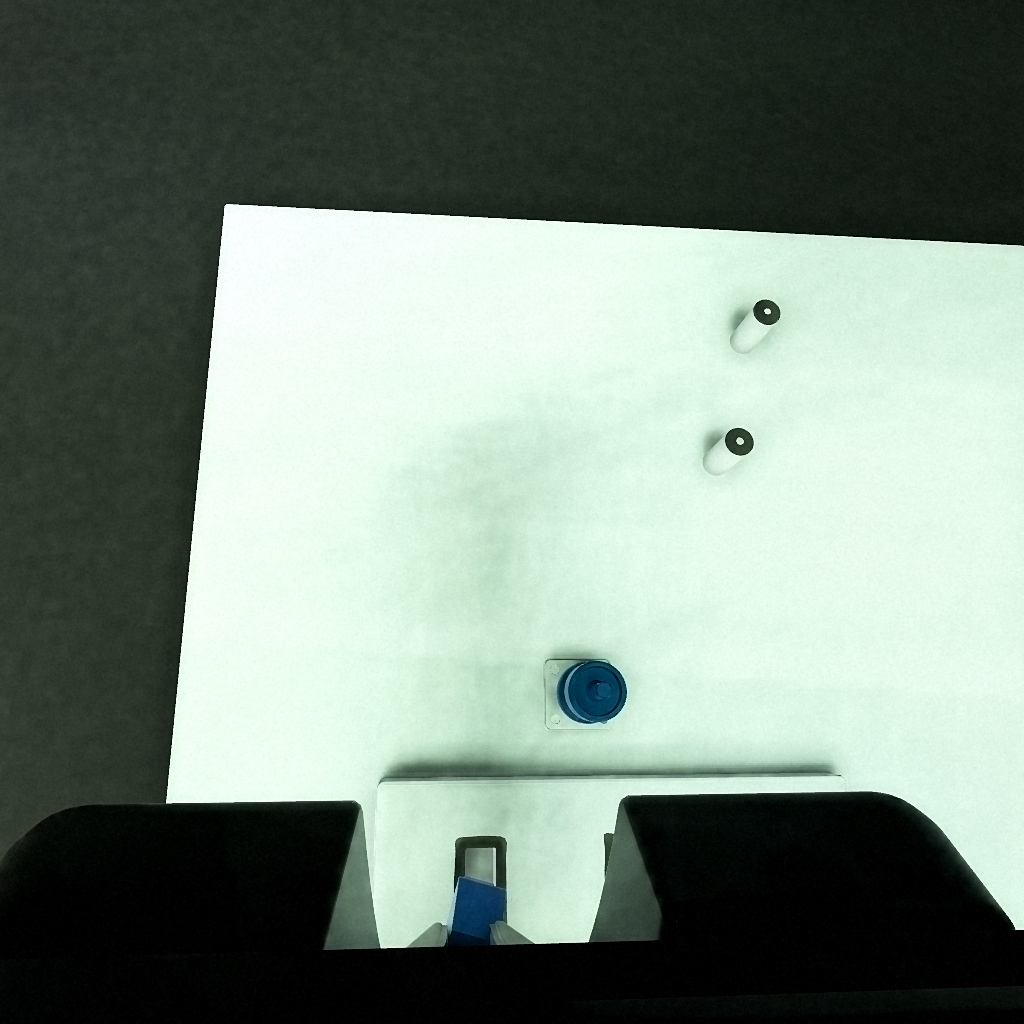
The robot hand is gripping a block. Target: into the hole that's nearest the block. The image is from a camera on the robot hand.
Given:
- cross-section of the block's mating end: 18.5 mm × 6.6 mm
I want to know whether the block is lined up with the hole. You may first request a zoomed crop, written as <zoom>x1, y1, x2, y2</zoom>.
<zoom>330, 800, 550, 1020</zoom>
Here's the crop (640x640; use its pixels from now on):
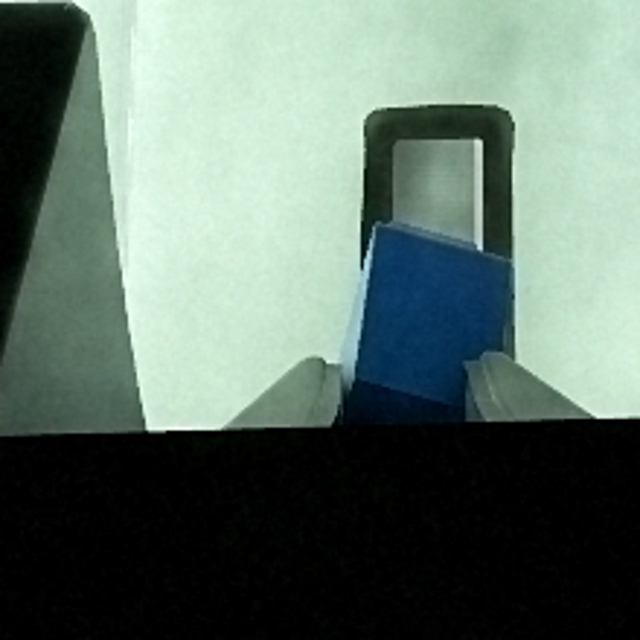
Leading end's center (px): (397, 368)
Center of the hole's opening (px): (438, 269)
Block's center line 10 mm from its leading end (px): (399, 408)
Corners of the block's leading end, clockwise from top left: (389, 219), (477, 244), (406, 521), (315, 496)
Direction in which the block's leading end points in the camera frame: [-0.07, 0.24, 0.97]
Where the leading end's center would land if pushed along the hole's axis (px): (388, 302)
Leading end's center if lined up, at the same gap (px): (453, 331)
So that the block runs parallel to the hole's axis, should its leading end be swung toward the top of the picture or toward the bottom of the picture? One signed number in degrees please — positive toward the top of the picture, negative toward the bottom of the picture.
0
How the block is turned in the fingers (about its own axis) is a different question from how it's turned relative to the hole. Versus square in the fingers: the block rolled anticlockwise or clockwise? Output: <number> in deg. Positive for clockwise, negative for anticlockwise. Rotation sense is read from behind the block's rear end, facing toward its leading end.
16
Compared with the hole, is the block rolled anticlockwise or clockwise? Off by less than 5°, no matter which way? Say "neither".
Clockwise
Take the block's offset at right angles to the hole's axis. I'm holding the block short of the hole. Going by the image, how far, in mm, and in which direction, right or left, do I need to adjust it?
3.9 mm, right
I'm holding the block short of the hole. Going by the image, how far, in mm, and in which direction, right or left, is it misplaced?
3.9 mm, left
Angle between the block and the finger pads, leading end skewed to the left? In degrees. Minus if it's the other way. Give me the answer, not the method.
0
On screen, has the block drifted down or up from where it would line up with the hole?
Down
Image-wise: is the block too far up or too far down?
Too far down
